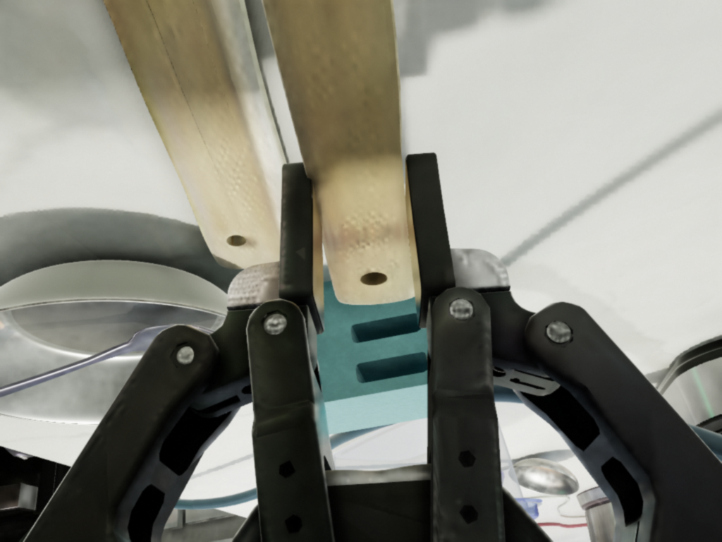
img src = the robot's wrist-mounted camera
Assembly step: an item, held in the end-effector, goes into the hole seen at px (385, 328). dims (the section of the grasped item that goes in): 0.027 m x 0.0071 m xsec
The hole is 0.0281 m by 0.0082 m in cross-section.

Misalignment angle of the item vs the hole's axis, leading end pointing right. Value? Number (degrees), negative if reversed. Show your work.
Leading end at (378, 296)
50 mm back along its center line: (365, 211)
If it were straight, that would be at (349, 215)
The difference has a component of 16.5 px right
At about 3.79 px/mm, that's 16.5 / 3.79 = 4.4 mm
Its rear end leans asin(4.4 / 50) = 5° that way, so its leading end points left
Final answer: -5

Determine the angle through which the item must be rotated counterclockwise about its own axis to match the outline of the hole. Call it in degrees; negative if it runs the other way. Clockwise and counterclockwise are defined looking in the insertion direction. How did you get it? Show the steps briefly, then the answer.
Across its leading end, its midline runs from (351, 299) to (406, 294)
Matched to the hole, that would run from (351, 300) to (405, 292)
So it's rolled about 4° clockwise
Final answer: +4

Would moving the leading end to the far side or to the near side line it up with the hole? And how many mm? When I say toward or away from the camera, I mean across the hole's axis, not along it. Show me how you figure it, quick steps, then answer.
Leading end at (378, 296), hole at (385, 328)
Gap along the axis ≈ 44.4 mm
Pushed straight in, it lands at (396, 345)
Its miss has a component of 20.0 px to the near side
Scale that way ≈ 2.34 px/mm
Offset = 20.0 / 2.34 = 8.5 mm
Final answer: 8.5 mm to the far side

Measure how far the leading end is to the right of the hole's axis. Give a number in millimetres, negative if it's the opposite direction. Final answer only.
+1.6
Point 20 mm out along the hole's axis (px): (377, 307)
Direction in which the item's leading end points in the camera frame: [0.09, 0.48, 0.87]
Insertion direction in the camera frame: [0.18, 0.46, 0.87]
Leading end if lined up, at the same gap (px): (366, 277)
